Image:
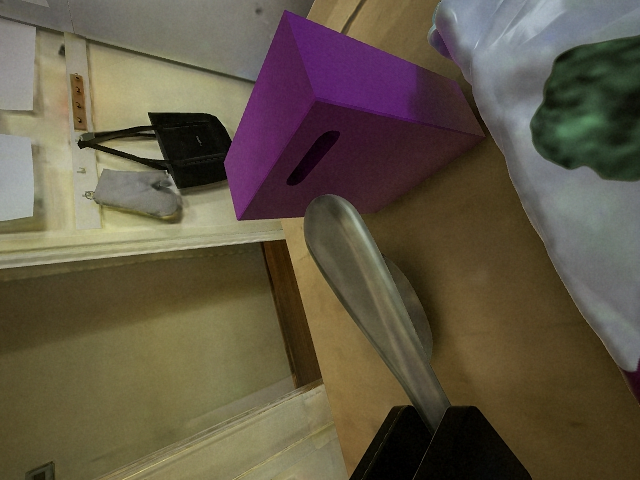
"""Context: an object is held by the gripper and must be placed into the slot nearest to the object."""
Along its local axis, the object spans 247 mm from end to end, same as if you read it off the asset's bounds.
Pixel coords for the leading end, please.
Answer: (312, 202)
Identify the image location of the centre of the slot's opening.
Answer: (310, 161)
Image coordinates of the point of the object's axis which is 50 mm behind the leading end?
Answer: (398, 349)
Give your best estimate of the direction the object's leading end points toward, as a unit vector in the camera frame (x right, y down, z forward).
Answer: [-0.48, -0.84, 0.24]
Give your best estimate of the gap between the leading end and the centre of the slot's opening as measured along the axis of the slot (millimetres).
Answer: 8.5 mm
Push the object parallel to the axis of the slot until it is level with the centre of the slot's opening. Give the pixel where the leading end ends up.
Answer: (304, 179)
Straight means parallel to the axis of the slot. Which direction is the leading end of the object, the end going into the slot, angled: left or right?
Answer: left
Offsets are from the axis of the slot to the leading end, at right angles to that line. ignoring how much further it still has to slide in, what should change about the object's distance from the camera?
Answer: make it closer
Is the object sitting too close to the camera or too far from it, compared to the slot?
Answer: Too far
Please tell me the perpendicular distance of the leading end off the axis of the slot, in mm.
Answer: 9.8 mm
